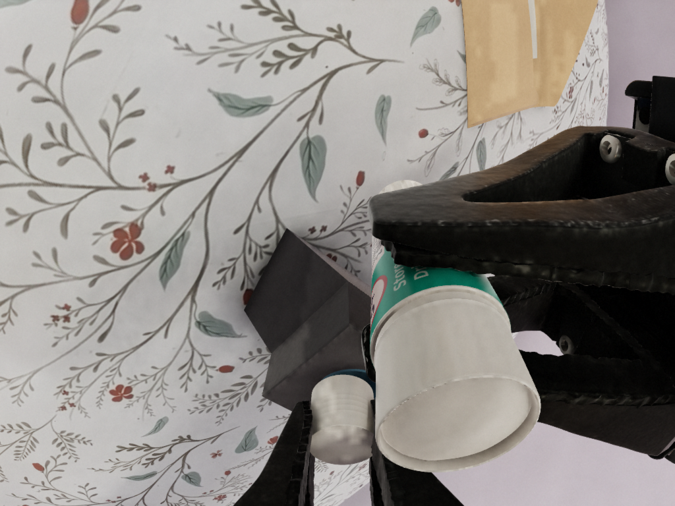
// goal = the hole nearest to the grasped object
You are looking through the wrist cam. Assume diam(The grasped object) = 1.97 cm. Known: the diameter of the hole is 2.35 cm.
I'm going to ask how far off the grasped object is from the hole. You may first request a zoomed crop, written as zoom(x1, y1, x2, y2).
zoom(210, 300, 410, 500)
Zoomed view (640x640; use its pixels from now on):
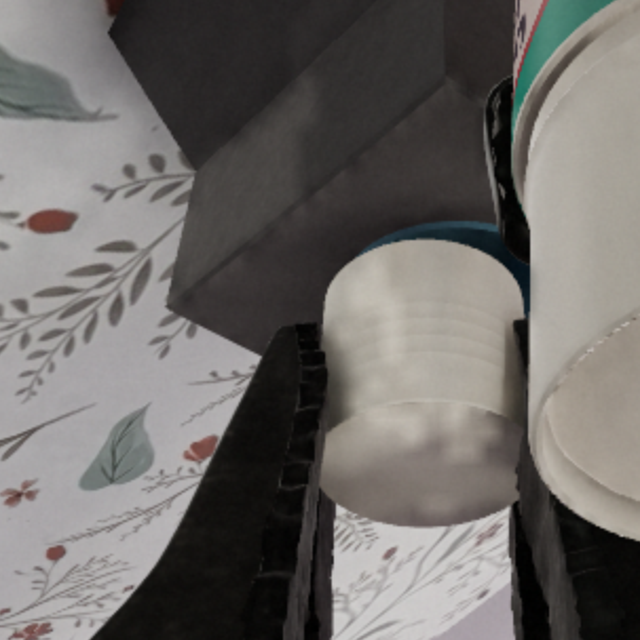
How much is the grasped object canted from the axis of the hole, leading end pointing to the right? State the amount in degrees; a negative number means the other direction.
-1
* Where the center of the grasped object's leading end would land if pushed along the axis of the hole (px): x=423, y=227
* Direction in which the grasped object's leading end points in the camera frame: [0.00, -0.35, 0.94]
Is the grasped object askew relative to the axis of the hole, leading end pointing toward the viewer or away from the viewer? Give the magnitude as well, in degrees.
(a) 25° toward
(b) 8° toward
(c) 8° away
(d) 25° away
c
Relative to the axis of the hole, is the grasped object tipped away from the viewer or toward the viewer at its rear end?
Toward
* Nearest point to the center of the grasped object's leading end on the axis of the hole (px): x=456, y=373
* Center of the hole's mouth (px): x=454, y=293
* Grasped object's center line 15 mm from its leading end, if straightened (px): x=423, y=436
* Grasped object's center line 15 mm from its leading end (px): x=425, y=424
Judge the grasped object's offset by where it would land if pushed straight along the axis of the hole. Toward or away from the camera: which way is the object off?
Toward the camera
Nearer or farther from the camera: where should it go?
farther
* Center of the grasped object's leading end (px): x=423, y=309
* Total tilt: 8°
